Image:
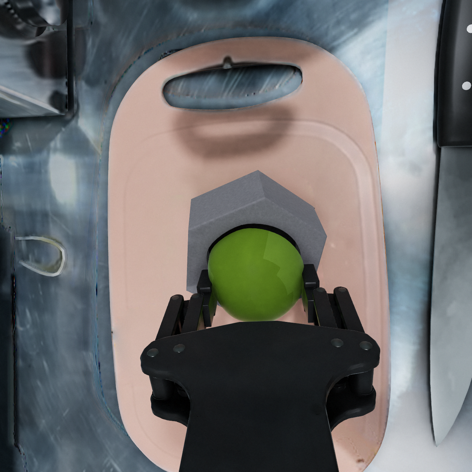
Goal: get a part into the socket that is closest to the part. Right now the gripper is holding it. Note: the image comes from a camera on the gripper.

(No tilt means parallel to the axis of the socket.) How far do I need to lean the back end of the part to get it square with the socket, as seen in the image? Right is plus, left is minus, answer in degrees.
8.3°
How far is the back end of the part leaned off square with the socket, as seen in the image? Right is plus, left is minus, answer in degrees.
-8.3°
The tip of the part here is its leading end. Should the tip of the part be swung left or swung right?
It should be swung left.
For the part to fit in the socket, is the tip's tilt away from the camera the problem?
Yes
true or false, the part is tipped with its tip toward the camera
false
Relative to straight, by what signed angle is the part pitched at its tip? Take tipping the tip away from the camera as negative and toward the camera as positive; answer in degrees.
-7.5°
